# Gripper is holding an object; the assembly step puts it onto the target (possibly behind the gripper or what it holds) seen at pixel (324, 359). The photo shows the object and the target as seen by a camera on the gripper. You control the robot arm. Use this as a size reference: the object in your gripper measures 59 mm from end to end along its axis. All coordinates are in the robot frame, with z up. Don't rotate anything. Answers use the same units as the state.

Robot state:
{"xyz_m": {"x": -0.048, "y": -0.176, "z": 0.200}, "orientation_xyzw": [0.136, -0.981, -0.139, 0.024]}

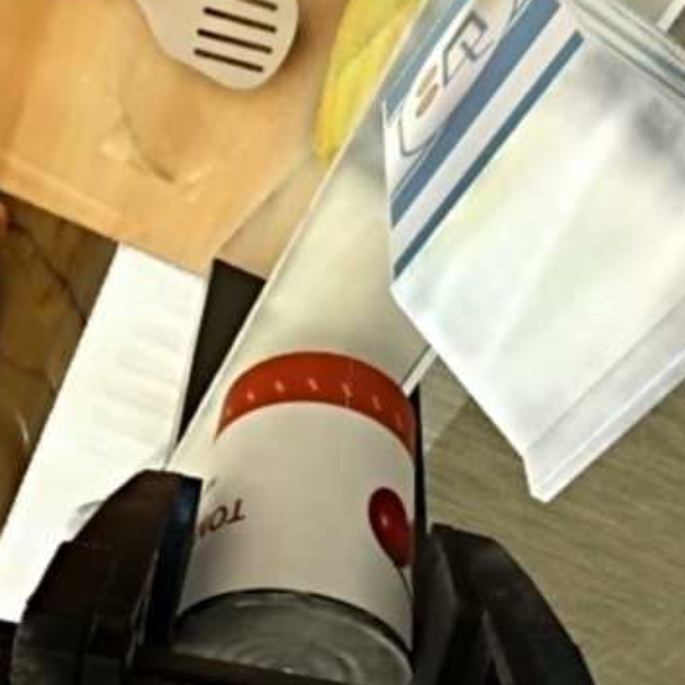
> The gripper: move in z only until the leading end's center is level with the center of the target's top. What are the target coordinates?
{"x": -0.048, "y": -0.176, "z": 0.176}
